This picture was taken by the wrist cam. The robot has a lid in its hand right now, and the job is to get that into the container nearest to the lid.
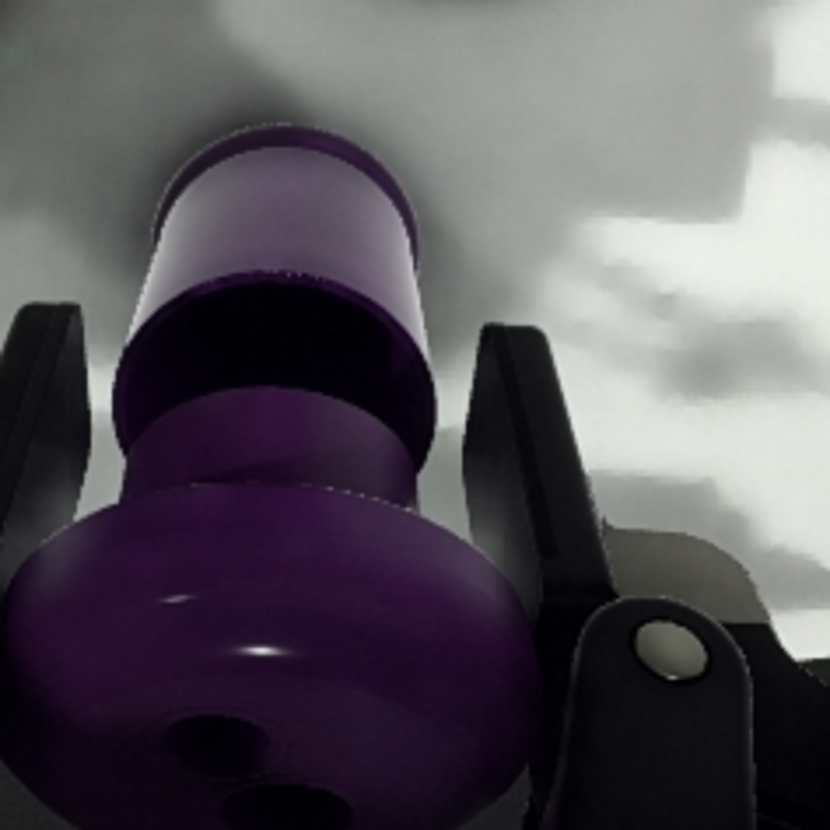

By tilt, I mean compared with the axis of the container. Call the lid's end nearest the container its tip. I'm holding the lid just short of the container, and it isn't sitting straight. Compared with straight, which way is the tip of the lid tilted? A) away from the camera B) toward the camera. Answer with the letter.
B

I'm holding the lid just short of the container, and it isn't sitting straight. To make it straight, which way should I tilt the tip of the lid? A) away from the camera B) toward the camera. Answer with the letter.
A

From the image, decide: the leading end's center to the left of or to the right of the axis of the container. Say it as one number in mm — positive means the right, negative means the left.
0.2

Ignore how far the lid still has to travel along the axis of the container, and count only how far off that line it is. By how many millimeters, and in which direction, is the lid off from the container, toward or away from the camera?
12.4 mm toward the camera

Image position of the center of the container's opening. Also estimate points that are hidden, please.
[273, 418]

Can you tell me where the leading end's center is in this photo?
[270, 489]

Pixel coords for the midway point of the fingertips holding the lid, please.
[277, 376]

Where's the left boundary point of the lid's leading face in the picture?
[124, 481]

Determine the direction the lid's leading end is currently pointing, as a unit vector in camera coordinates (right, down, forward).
[0.03, -0.68, 0.74]

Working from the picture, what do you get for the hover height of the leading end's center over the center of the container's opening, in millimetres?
32.0 mm

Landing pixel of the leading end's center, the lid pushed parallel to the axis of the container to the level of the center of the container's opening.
[280, 335]
